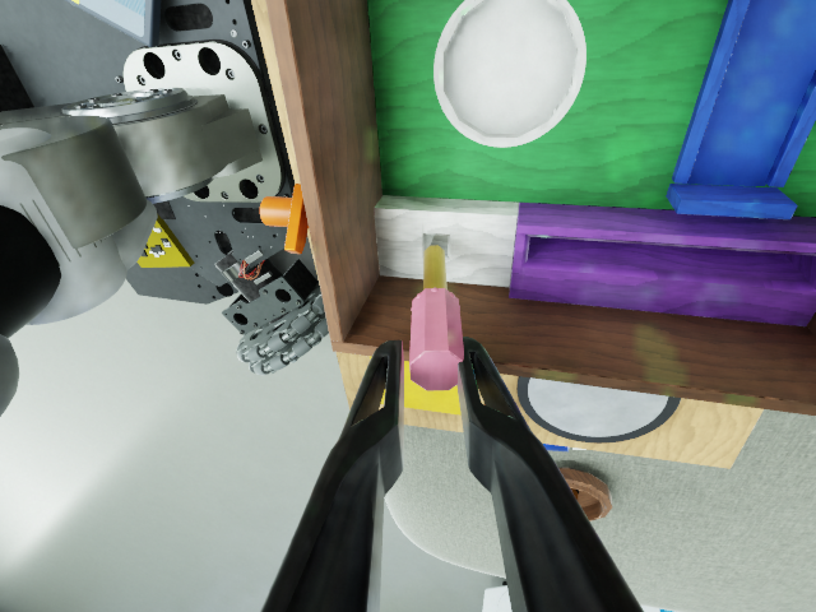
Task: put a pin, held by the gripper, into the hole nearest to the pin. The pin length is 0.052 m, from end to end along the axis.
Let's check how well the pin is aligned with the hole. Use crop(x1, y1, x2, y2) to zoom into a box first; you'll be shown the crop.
crop(340, 170, 470, 300)
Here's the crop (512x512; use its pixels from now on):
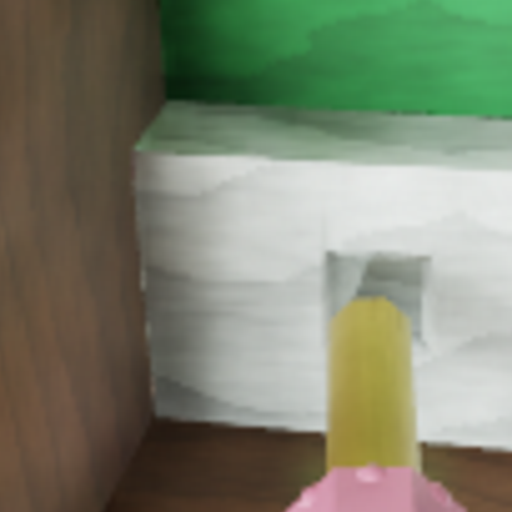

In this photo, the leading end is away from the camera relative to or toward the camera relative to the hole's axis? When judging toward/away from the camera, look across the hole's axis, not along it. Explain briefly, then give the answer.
Leading end at (369, 316), hole at (378, 304)
Gap along the axis ≈ 8.7 mm
Pushed straight in, it lands at (389, 264)
Its miss has a component of 40.8 px toward the camera
Scale that way ≈ 11.03 px/mm
Offset = 40.8 / 11.03 = 3.7 mm
Answer: toward

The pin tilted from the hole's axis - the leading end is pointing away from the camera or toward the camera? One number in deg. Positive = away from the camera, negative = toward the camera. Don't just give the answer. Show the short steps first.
Leading end at (369, 316)
20 mm back along its center line: (372, 458)
If it were straight, that would be at (313, 459)
The difference has a component of 19.0 px toward the camera
At about 12.38 px/mm, that's 19.0 / 12.38 = 1.5 mm
Its rear end leans asin(1.5 / 20) = 4° that way, so its leading end points away from the camera
Answer: 4

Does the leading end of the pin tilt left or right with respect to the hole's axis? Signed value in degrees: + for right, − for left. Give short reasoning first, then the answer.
Leading end at (369, 316)
20 mm back along its center line: (372, 458)
If it were straight, that would be at (313, 459)
The difference has a component of 55.0 px right
At about 15.12 px/mm, that's 55.0 / 15.12 = 3.6 mm
Its rear end leans asin(3.6 / 20) = 10° that way, so its leading end points left
Answer: -10

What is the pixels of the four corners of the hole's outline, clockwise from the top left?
(327, 254), (430, 261), (428, 352), (329, 344)

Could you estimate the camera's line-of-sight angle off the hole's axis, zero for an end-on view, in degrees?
30°

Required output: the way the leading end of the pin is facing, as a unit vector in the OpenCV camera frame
[0.04, -0.58, 0.82]

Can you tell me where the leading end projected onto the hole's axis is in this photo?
(358, 357)
